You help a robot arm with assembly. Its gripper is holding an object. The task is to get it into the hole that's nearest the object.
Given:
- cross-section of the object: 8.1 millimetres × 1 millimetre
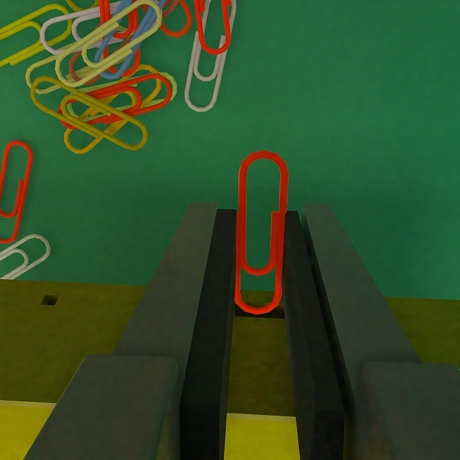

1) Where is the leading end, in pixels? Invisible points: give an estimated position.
(256, 314)
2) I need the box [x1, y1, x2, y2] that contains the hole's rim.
[232, 301, 293, 318]
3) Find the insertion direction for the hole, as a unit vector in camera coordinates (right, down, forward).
[-0.01, 0.82, 0.58]
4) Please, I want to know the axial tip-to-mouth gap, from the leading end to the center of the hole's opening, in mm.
2.8
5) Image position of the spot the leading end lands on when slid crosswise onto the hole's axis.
(263, 298)
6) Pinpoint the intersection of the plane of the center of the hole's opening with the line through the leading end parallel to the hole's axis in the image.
(256, 326)
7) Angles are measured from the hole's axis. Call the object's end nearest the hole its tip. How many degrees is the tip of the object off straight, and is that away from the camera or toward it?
11.5°, toward the camera
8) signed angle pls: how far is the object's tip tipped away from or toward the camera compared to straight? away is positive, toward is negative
-11.5°
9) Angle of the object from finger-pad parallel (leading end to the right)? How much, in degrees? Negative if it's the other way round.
0.4
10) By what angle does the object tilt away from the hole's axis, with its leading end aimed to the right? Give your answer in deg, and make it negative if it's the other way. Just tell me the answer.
1.3
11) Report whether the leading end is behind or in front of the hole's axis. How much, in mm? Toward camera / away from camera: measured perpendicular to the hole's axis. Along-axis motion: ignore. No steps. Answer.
4.0 mm in front
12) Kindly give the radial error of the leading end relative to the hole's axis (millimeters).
4.1
